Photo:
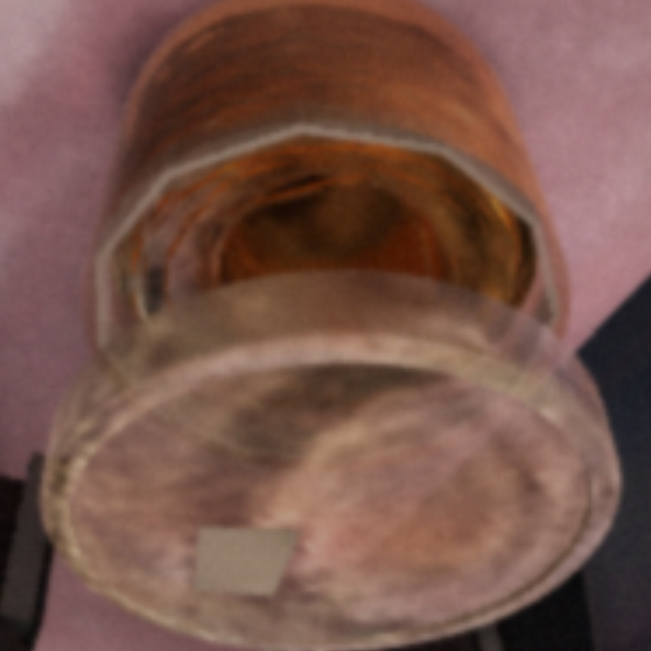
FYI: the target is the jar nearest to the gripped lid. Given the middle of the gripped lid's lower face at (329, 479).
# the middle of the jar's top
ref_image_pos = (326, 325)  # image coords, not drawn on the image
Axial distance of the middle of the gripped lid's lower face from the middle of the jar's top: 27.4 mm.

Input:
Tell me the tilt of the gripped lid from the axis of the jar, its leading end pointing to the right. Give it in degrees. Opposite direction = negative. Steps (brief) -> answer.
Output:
Leading end at (329, 479)
10 mm back along its center line: (332, 533)
If it were straight, that would be at (330, 533)
The difference has a component of 1.4 px to the right
At about 6.56 px/mm, that's 1.4 / 6.56 = 0.2 mm
Its rear end leans asin(0.2 / 10) = 1° that way, so its leading end points to the left
Answer: -1
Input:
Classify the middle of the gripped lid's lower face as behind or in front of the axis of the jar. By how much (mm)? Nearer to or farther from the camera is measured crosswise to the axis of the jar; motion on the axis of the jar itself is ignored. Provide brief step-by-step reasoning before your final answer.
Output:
Leading end at (329, 479), jar at (326, 325)
Gap along the axis ≈ 27.4 mm
Pushed straight on, it lands at (326, 352)
Its miss has a component of 27.1 px away from the viewer
Scale that way ≈ 3.96 px/mm
Offset = 27.1 / 3.96 = 6.8 mm
Answer: Behind, 6.8 mm
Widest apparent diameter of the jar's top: 461 px
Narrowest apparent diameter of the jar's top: 328 px
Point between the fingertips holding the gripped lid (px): (250, 520)
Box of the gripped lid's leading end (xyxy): [49, 269, 606, 604]
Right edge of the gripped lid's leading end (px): (598, 472)
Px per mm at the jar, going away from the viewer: 4.1
